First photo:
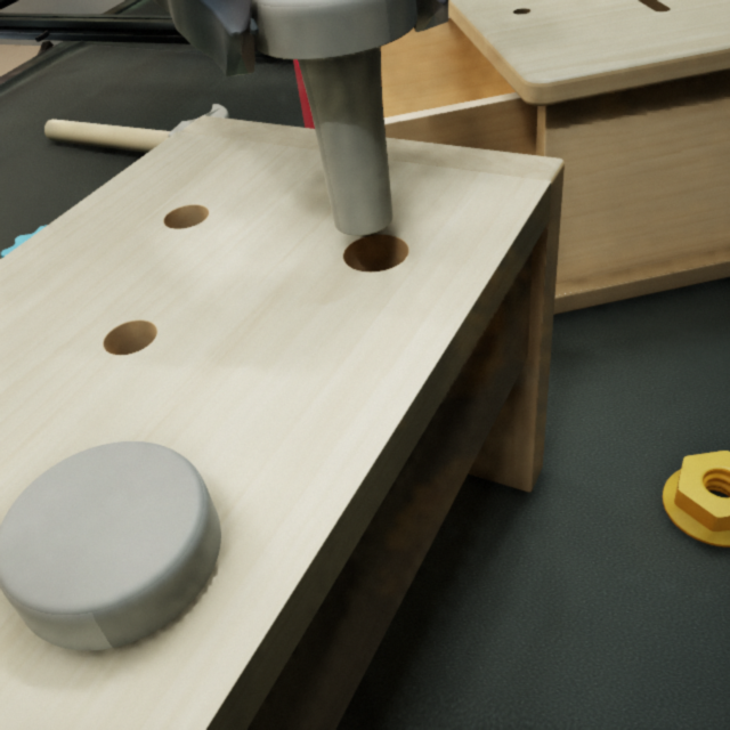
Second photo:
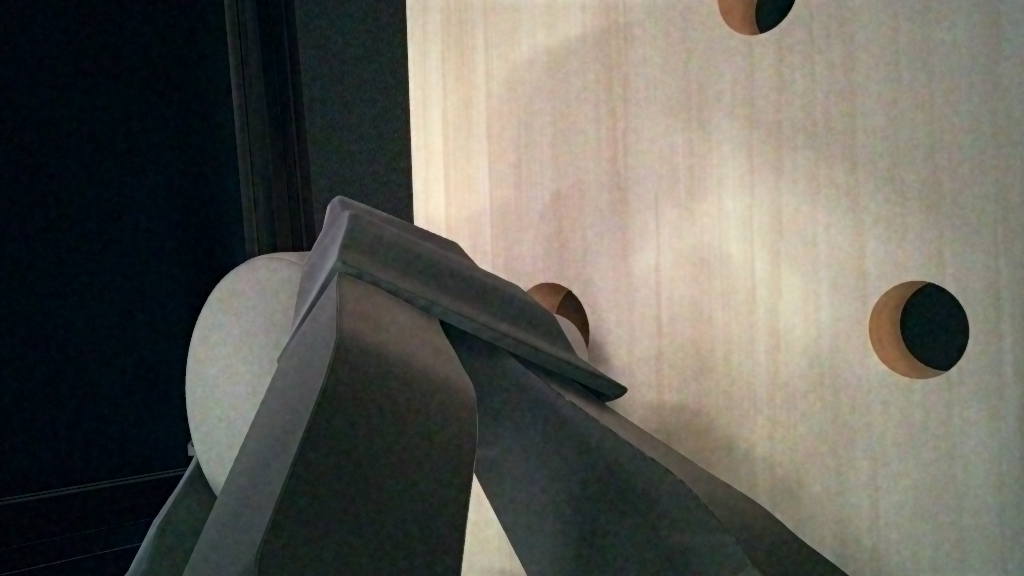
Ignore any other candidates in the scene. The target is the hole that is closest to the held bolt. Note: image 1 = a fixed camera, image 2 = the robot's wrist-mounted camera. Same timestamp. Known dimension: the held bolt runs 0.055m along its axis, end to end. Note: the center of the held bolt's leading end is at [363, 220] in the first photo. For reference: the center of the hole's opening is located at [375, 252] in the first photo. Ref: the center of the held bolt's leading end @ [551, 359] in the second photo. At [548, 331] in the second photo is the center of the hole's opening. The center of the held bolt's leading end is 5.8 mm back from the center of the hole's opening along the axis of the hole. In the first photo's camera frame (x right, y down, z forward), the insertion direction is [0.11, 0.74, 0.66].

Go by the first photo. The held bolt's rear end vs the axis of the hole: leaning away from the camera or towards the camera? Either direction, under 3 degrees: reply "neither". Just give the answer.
neither

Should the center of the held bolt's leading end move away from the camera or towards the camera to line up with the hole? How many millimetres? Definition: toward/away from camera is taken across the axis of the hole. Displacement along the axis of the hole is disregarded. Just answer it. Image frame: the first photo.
6 mm towards

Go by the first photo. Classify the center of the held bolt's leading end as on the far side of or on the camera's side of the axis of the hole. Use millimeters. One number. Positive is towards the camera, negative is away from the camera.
-6
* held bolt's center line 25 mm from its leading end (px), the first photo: [349, 122]
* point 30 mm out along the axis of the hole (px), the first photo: [361, 137]
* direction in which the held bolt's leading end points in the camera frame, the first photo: [0.13, 0.75, 0.64]
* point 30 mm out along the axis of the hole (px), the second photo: [419, 342]
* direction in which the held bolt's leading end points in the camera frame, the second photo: [0.61, -0.03, 0.79]
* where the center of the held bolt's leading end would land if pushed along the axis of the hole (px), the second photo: [573, 356]
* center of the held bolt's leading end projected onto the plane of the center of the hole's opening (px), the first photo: [366, 240]

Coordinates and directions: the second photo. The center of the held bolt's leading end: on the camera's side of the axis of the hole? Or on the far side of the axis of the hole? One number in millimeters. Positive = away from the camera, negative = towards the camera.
-4

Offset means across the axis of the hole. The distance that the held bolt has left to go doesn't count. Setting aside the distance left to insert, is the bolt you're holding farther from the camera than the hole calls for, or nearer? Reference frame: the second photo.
Nearer
